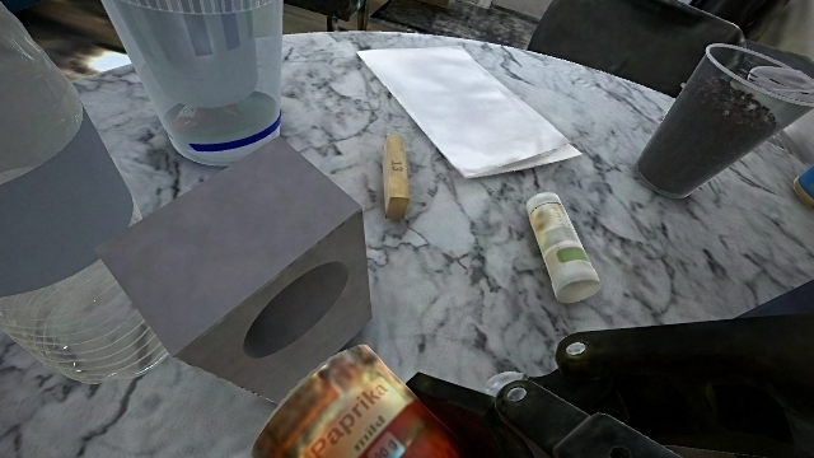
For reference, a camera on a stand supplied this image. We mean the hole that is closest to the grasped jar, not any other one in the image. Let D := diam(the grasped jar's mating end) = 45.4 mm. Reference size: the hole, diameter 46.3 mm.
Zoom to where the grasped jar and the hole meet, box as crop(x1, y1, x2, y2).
crop(30, 78, 410, 458)
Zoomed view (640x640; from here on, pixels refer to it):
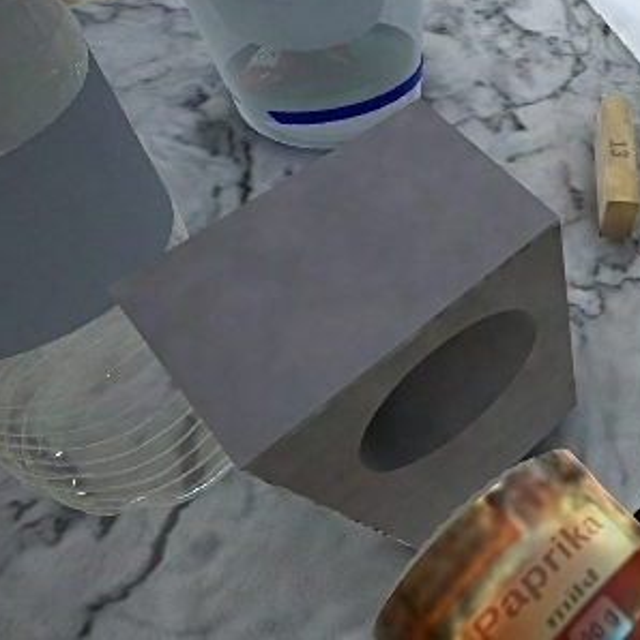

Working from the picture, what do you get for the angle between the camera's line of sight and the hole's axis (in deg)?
68 degrees

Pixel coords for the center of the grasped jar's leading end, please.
x=472, y=530

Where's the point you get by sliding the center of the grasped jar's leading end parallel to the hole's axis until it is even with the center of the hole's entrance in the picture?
x=390, y=435

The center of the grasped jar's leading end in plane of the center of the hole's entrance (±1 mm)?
no

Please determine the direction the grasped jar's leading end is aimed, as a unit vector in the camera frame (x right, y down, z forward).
[-0.73, -0.57, 0.37]

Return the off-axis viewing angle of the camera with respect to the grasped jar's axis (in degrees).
74 degrees

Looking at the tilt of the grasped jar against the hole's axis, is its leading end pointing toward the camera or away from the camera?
away

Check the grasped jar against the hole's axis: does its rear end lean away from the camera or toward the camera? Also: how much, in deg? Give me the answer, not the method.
toward, 3 degrees

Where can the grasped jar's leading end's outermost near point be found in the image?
x=445, y=511

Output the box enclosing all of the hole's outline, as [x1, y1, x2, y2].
[359, 309, 537, 472]

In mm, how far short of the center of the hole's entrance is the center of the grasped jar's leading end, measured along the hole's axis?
25.8 mm

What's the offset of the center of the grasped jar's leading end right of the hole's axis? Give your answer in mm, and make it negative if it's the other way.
-15.4

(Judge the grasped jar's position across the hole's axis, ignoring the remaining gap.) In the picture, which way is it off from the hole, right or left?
left

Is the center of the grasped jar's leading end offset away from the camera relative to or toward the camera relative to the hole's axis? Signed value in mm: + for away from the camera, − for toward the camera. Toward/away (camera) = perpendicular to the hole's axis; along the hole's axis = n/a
-5.7

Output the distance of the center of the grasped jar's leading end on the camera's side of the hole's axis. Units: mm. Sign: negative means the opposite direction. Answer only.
5.7

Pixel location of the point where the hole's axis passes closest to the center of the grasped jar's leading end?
x=537, y=475

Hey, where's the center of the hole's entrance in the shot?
x=457, y=390

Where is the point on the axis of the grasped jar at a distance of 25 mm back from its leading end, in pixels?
x=564, y=636
